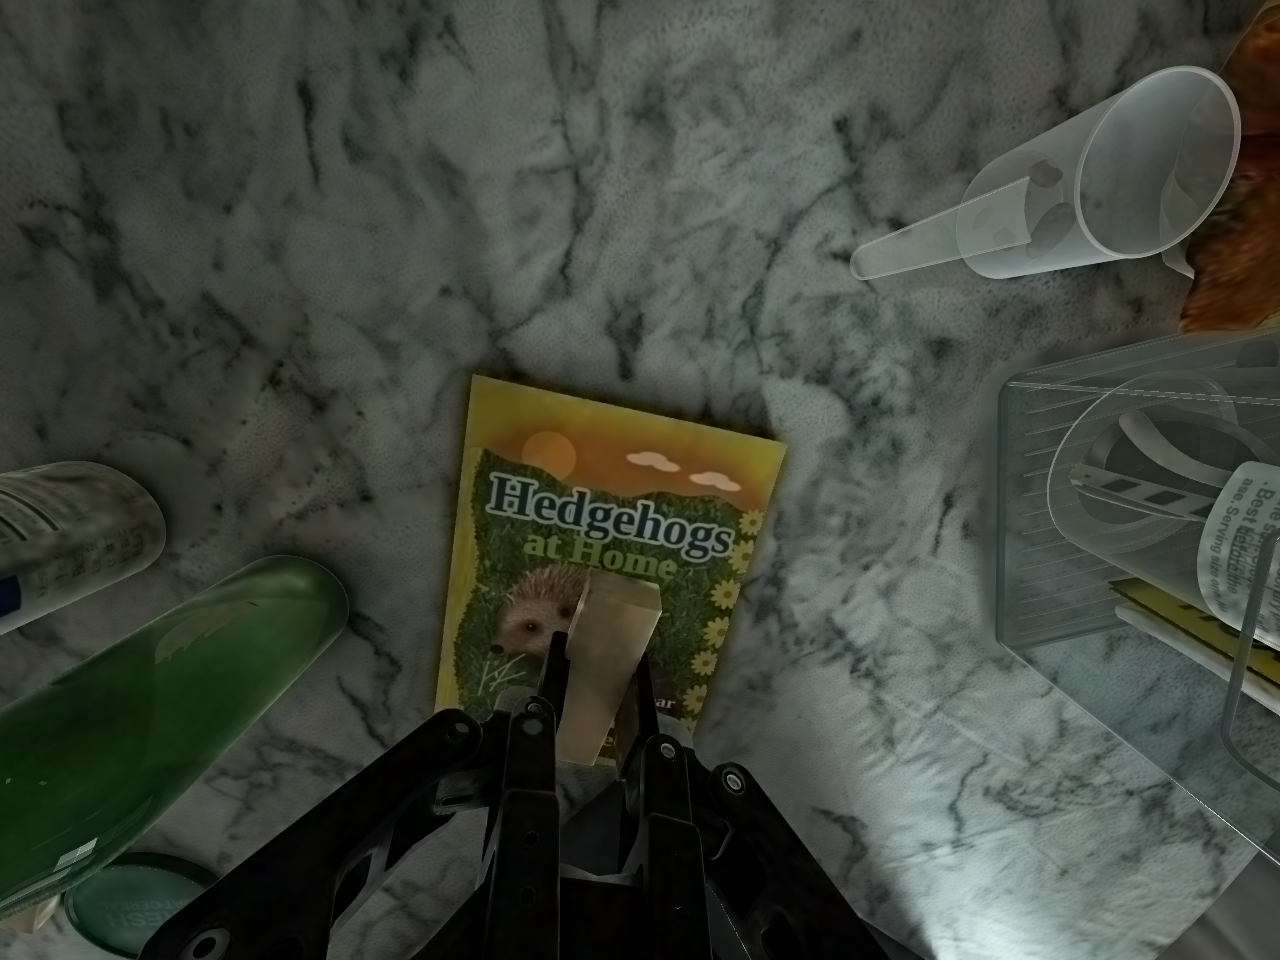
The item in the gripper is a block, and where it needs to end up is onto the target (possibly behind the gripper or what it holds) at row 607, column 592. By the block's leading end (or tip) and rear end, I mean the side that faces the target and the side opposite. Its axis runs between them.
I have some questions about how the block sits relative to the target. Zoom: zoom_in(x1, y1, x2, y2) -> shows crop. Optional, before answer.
zoom_in(140, 170, 920, 950)
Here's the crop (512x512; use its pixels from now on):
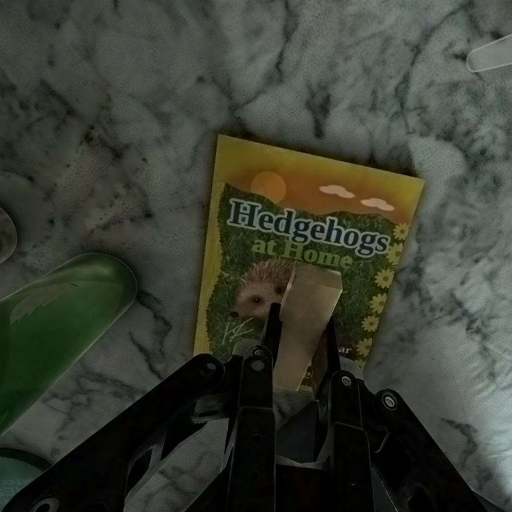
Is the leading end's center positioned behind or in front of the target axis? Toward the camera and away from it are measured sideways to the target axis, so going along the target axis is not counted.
in front
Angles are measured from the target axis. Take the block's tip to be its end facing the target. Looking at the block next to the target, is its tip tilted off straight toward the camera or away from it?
Its tip is tilted off toward the camera.
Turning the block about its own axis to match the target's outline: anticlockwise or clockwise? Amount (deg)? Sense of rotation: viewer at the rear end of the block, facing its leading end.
anticlockwise, 7°
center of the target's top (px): [297, 287]
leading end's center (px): [297, 318]
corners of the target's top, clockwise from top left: [217, 133], [425, 179], [354, 397], [190, 376]
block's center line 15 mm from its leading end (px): [296, 339]
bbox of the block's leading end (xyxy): [259, 259, 340, 368]
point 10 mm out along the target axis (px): [296, 295]
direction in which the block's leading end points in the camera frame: [-0.05, -0.35, 0.93]
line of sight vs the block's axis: 43°
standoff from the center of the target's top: 35.6 mm
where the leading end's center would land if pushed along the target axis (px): [300, 283]
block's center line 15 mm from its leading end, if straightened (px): [296, 338]
